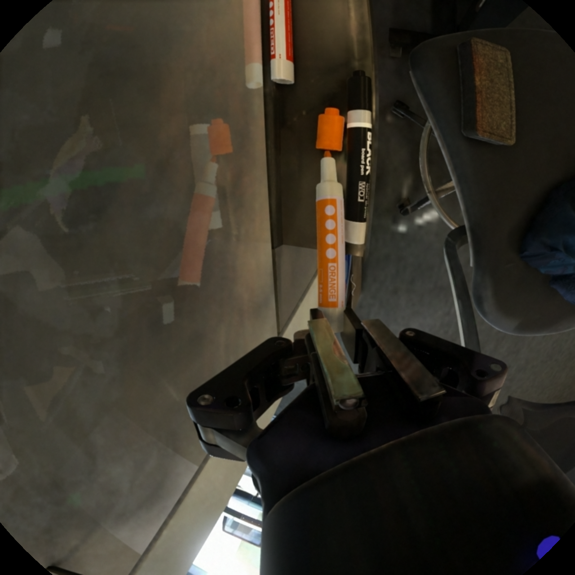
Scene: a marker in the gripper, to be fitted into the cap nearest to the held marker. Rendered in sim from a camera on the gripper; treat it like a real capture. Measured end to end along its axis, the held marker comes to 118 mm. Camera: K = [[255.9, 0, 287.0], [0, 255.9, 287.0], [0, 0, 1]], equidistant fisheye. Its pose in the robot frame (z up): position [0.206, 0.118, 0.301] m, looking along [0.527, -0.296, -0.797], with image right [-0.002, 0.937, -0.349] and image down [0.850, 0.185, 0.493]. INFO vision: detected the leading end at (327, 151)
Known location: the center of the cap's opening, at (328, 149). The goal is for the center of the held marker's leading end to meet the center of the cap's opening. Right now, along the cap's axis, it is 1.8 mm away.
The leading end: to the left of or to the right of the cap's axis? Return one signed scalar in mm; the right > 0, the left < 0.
-1
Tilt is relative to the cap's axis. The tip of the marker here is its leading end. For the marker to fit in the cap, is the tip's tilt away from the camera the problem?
Yes
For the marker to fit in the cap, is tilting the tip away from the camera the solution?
No
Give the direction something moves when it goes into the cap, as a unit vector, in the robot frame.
[-1.00, 0.04, -0.06]
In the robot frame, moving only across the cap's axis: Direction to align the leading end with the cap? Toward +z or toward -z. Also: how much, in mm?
Can't tell exactly from this view: probably between 19 mm -z and 4 mm -z. A closer look or another angle would help.
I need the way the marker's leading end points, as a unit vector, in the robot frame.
[-0.88, -0.18, -0.44]
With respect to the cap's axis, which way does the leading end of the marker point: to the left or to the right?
Left
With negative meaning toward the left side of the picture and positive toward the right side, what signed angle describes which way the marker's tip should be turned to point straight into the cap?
+7.6°
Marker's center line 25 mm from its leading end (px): (329, 185)
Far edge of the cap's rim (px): (328, 149)
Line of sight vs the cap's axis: 87.7°
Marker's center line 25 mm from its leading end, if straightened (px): (323, 187)
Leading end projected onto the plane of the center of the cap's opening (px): (327, 148)
